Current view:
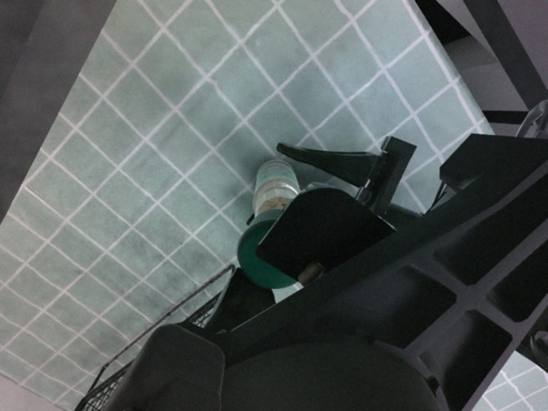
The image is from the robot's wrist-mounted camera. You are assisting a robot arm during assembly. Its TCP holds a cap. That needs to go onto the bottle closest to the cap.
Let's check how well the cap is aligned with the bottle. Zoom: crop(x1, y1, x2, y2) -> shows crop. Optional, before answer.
crop(220, 170, 350, 300)
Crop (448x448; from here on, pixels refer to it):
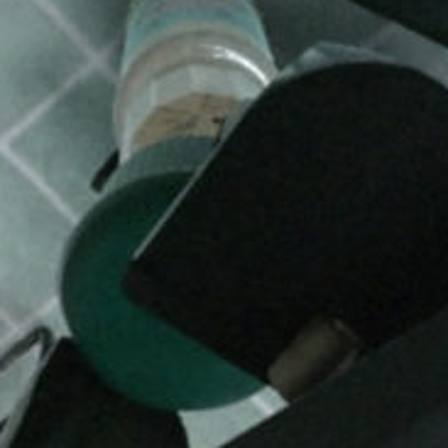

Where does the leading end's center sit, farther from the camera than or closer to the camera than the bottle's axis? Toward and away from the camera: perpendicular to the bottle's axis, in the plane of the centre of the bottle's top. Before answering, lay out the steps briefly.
Leading end at [197, 231], bottle at [204, 168]
Gap along the axis ≈ 21.2 mm
Pushed straight on, it lands at [193, 179]
Its miss has a component of 10.0 px farther from the camera
Scale that way ≈ 5.09 px/mm
Offset = 10.0 / 5.09 = 2.0 mm
So: farther

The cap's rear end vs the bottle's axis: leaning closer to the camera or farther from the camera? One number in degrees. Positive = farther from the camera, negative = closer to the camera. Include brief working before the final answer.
If it were straight, the cap would be seen about 27° from end-on
It's seen about 25° from end-on
Its rear end leans 27 - 25 = 2° closer to the camera, so its leading end points farther from the camera
So: -2

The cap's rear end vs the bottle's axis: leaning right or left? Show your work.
Leading end at [197, 231]
10 mm back along its center line: [194, 260]
If it were straight, that would be at [199, 261]
The difference has a component of 4.6 px left
At about 6.63 px/mm, that's 4.6 / 6.63 = 0.7 mm
Its rear end leans asin(0.7 / 10) = 4° that way, so its leading end points right
So: left
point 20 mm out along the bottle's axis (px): [208, 216]
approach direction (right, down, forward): [-0.02, -0.34, 0.94]
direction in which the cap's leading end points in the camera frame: [0.05, -0.31, 0.95]
